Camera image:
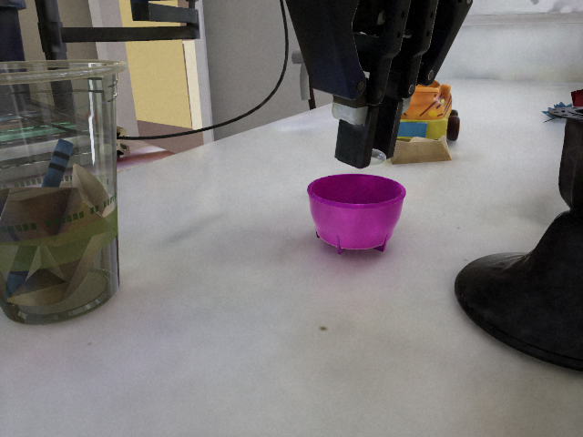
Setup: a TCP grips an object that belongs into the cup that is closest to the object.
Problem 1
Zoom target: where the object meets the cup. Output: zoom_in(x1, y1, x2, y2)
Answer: zoom_in(260, 110, 470, 320)
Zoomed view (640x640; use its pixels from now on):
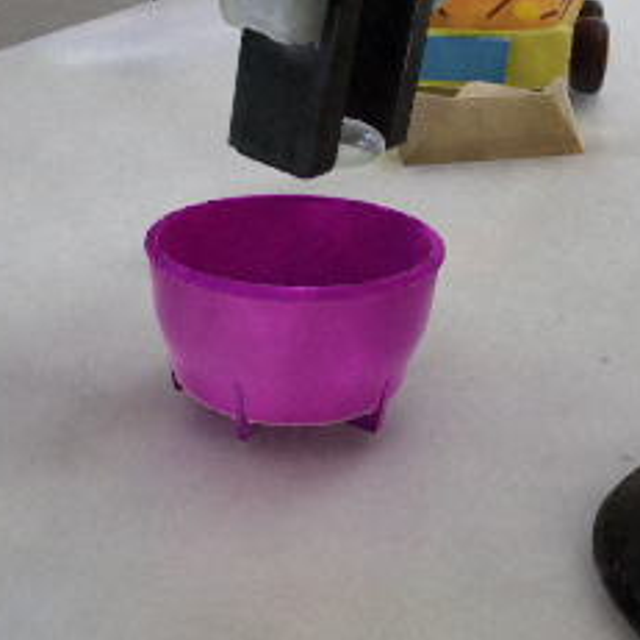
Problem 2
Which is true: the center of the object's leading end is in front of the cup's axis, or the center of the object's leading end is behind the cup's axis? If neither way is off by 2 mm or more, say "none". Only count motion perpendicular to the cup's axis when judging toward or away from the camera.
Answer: Behind
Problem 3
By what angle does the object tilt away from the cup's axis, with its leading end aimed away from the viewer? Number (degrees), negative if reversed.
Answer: 0
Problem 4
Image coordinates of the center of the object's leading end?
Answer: [330, 157]
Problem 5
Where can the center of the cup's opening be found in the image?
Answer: [293, 236]
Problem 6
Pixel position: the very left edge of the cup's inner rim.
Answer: [156, 232]
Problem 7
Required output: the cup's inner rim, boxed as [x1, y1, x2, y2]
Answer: [157, 196, 433, 285]
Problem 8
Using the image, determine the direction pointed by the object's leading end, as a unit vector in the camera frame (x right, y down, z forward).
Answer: [0.01, 0.92, 0.39]
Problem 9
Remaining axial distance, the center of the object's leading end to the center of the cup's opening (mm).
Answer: 14.1 mm
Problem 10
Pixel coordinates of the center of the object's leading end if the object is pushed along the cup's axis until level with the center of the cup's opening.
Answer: [327, 224]
